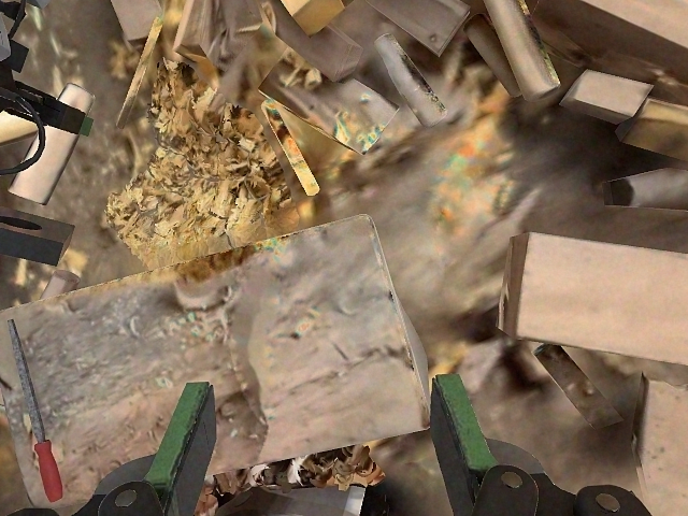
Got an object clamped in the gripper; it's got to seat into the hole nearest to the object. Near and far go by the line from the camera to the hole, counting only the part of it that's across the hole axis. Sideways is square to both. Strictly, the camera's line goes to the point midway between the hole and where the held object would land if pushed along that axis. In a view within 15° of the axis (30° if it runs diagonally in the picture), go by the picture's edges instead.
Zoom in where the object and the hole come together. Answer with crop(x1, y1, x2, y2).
crop(0, 80, 180, 260)
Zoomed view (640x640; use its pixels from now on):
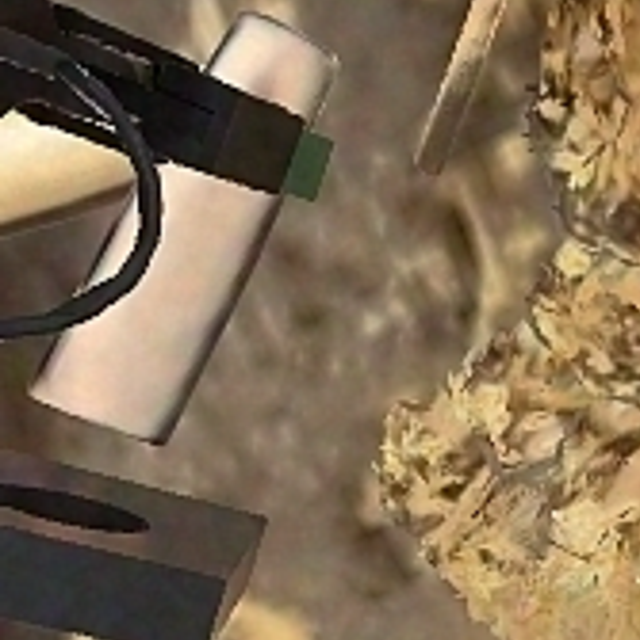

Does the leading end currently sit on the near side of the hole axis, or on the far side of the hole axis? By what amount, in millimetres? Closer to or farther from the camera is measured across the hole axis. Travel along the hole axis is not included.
Can't tell exactly from this view: somewhere between 14 mm to the near side and 11 mm to the far side. I'd look again from closer, or from another side.

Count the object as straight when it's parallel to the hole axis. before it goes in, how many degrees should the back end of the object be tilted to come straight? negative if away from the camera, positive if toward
+7°

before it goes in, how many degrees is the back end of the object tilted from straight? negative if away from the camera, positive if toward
-7°

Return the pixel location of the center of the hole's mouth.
(68, 508)

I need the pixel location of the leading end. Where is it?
(96, 420)

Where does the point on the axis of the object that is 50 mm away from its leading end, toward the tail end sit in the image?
(162, 291)

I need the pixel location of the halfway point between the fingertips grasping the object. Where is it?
(261, 145)

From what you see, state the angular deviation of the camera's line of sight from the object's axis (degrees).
87 degrees

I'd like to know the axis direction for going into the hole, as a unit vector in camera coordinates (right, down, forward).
[-0.34, 0.94, 0.10]

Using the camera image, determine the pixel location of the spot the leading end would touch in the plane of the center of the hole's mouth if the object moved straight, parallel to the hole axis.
(71, 509)
